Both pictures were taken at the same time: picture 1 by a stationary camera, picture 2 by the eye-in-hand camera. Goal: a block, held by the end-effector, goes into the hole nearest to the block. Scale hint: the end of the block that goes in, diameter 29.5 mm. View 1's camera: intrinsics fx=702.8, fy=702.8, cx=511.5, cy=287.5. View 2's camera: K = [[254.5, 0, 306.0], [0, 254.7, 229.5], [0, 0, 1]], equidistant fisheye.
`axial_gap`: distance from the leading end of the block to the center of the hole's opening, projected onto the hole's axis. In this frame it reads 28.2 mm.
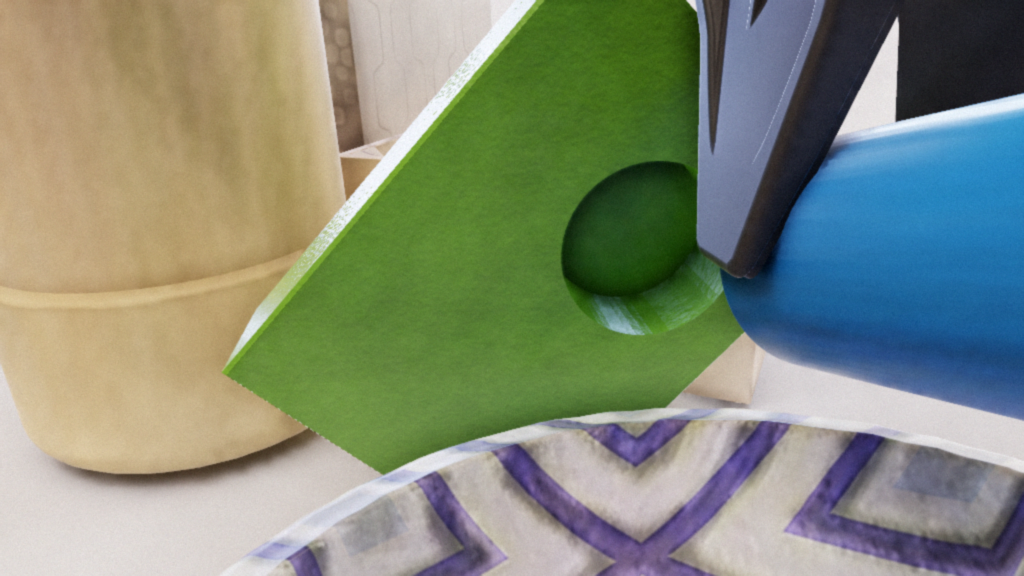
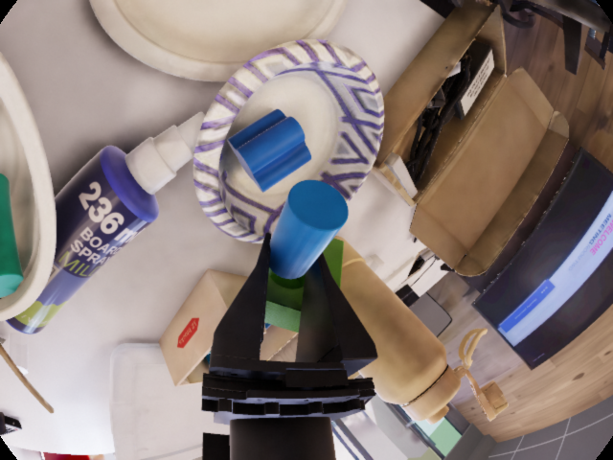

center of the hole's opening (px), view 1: (651, 252)
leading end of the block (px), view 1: (817, 255)
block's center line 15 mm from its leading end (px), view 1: (907, 256)
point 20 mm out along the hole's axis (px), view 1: (692, 296)
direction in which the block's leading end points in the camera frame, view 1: [-0.25, -0.06, 0.97]
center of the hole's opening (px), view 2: (289, 272)
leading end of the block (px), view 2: (288, 258)
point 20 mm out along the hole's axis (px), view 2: (295, 254)
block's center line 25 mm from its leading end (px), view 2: (299, 239)
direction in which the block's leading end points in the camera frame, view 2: [-0.30, 0.52, 0.80]
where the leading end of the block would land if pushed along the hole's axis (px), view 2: (279, 285)
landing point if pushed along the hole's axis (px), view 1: (730, 200)
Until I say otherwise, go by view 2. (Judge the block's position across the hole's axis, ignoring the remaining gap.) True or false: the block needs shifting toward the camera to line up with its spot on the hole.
False
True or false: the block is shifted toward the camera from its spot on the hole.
True
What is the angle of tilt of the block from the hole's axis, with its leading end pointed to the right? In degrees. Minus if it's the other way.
-6.0
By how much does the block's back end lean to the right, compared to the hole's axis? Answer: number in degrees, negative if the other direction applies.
6.0
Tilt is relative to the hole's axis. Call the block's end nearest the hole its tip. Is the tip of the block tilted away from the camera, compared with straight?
Yes
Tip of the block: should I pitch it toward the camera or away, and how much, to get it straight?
Toward, 18.8°
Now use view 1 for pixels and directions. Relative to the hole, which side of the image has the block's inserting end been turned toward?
Left
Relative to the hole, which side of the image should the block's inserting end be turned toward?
Right
